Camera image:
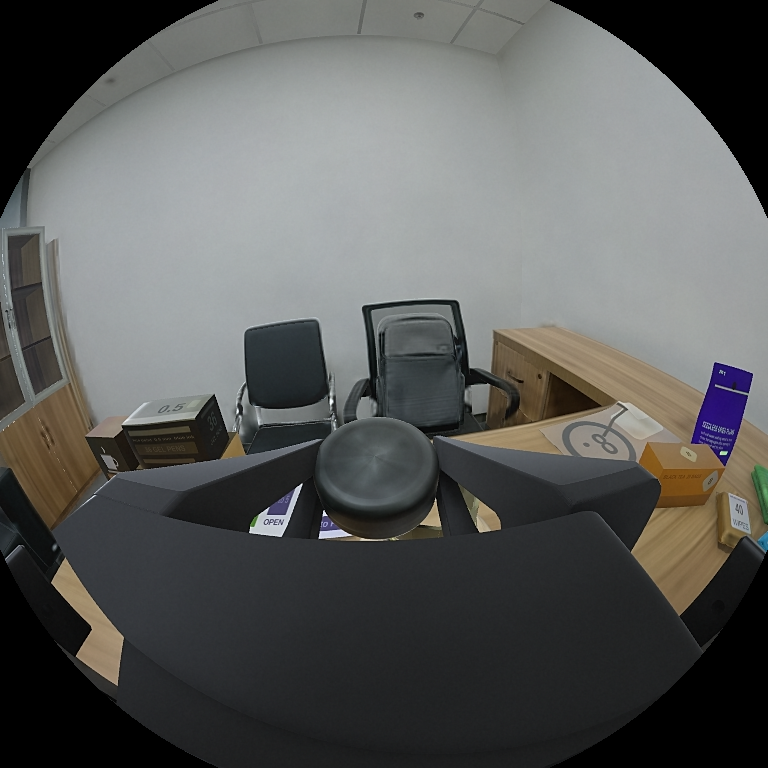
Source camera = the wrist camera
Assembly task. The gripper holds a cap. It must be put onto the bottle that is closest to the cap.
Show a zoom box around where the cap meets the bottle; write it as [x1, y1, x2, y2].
[230, 330, 550, 650]
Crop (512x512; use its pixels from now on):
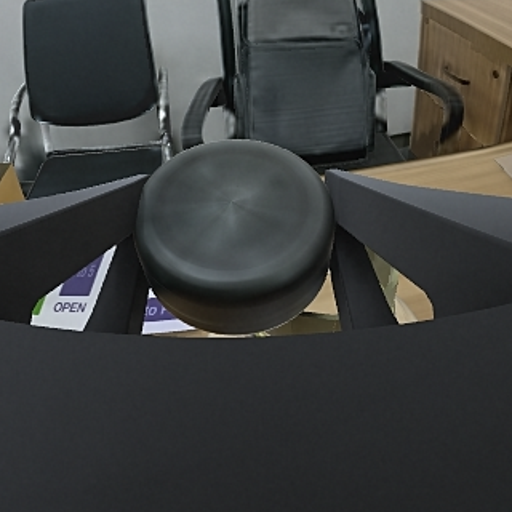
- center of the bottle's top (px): (325, 260)
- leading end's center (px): (236, 252)
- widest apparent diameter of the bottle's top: 149 px
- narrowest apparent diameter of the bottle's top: 105 px
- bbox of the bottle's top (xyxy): [250, 213, 399, 319]
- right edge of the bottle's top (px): (398, 255)
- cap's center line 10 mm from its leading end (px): (234, 226)
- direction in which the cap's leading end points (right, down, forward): [0.04, 0.81, 0.59]
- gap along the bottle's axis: 6.3 mm
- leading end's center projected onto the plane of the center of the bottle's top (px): (238, 271)

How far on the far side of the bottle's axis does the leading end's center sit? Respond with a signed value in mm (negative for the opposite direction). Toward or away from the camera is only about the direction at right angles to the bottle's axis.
-2.5

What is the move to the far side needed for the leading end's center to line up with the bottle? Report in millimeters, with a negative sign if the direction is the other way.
2.5

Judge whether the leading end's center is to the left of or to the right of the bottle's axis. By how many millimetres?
20.4 mm left

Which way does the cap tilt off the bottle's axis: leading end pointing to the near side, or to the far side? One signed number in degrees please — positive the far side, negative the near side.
12.6

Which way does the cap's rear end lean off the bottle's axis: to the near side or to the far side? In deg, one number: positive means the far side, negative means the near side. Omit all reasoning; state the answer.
-12.6

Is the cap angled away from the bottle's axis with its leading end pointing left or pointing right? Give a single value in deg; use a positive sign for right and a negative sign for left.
-2.1

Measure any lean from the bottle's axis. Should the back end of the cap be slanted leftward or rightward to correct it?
It should be slanted leftward.
